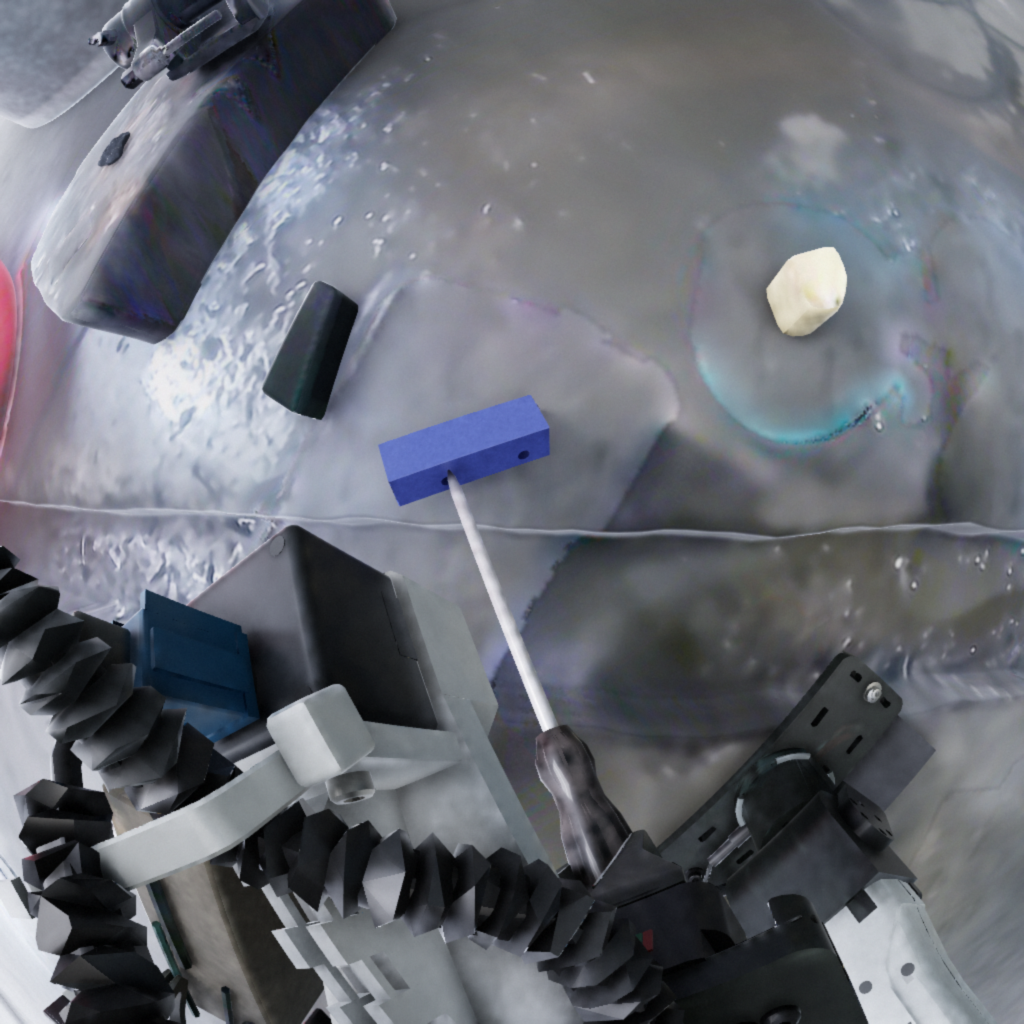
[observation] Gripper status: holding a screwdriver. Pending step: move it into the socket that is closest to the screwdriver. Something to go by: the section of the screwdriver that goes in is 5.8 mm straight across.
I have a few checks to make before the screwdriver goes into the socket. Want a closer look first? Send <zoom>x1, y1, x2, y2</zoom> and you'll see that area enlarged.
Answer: <zoom>390, 430, 490, 530</zoom>
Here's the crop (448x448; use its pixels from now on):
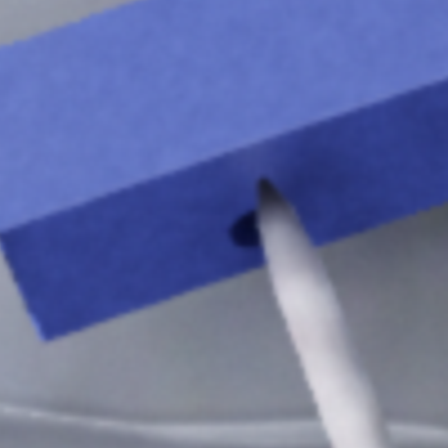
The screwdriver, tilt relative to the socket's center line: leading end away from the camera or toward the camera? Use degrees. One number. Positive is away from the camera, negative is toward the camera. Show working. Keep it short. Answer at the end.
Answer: If it were straight, the screwdriver would be seen about 51° from end-on
It's seen about 43° from end-on
Its back end leans 51 - 43 = 8° toward the camera, so its leading end points away from the camera
So: 8
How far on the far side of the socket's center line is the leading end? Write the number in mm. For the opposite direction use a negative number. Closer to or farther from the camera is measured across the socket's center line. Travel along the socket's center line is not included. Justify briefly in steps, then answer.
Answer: Leading end at [262, 181], socket at [257, 228]
Gap along the axis ≈ 0.8 mm
Pushed straight in, it lands at [261, 176]
Its miss has a component of 46.8 px toward the camera
Scale that way ≈ 5.44 px/mm
Offset = 46.8 / 5.44 = 8.6 mm
So: -8.6
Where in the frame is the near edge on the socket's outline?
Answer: [250, 211]
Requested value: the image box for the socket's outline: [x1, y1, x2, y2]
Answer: [229, 208, 285, 247]
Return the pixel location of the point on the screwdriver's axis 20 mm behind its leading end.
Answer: [309, 301]
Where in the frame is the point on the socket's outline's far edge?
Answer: [263, 244]
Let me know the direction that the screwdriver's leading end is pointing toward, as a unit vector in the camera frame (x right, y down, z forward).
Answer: [-0.33, -0.69, 0.65]
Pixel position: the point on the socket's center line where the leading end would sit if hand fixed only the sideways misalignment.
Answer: [259, 233]
